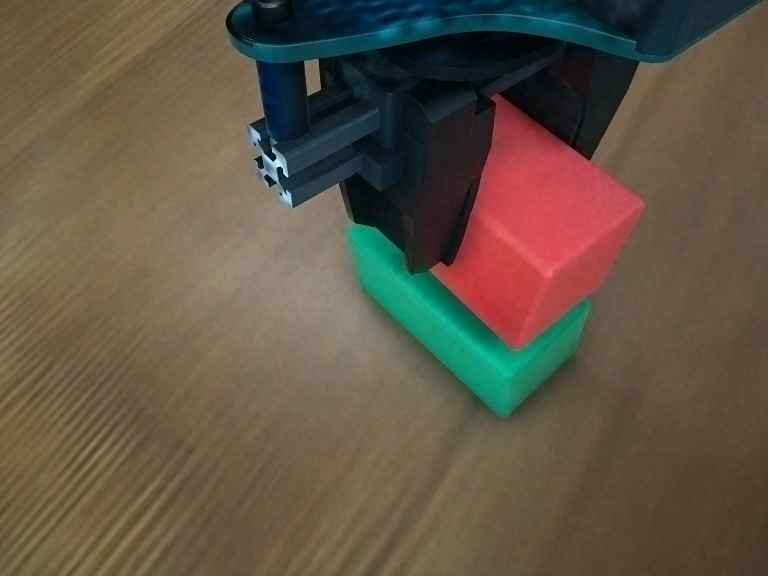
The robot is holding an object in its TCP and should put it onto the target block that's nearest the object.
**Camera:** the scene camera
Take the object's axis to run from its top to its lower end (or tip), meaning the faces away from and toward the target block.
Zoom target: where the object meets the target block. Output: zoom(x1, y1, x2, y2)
zoom(280, 20, 730, 470)
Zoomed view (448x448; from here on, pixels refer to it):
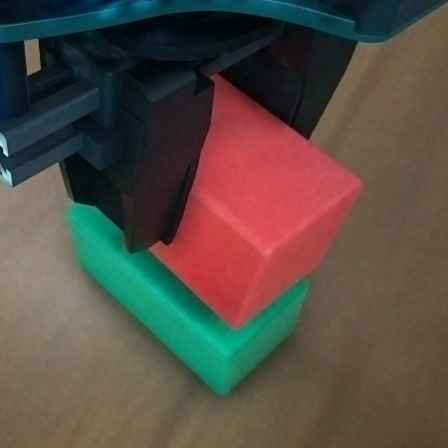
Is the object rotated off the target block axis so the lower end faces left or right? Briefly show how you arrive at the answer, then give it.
Lower end at (184, 214)
10 mm back along its center line: (191, 187)
If it were straight, that would be at (184, 189)
The difference has a component of 6.3 px right
At about 4.34 px/mm, that's 6.3 / 4.34 = 1.5 mm
Its top leans asin(1.5 / 10) = 9° that way, so its lower end points left
Answer: left
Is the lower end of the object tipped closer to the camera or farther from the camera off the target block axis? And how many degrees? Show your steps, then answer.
If it were straight, the object would be seen about 35° from end-on
It's seen about 40° from end-on
Its top leans 40 - 35 = 5° farther from the camera, so its lower end points closer to the camera
Answer: closer, 5°
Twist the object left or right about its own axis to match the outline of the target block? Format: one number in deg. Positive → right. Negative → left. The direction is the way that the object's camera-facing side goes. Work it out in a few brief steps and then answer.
Across its lower end, its midline runs from (104, 143) to (279, 298)
Matched to the target block, that would run from (102, 144) to (281, 296)
So it's rolled about 1° left
Answer: 1
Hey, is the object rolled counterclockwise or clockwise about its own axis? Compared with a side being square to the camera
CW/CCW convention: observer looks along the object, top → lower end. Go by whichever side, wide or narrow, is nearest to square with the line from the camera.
clockwise
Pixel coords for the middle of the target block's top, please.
(181, 242)
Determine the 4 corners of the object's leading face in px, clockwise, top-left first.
(60, 168), (145, 120), (320, 265), (234, 334)
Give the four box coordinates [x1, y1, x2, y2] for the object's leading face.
[60, 120, 320, 334]
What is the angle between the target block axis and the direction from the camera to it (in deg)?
33°
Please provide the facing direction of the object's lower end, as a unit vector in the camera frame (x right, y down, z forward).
[-0.04, 0.56, 0.82]
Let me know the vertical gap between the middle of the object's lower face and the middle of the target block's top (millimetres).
11.9 mm
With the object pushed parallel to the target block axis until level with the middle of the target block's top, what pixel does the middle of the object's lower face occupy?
(184, 241)
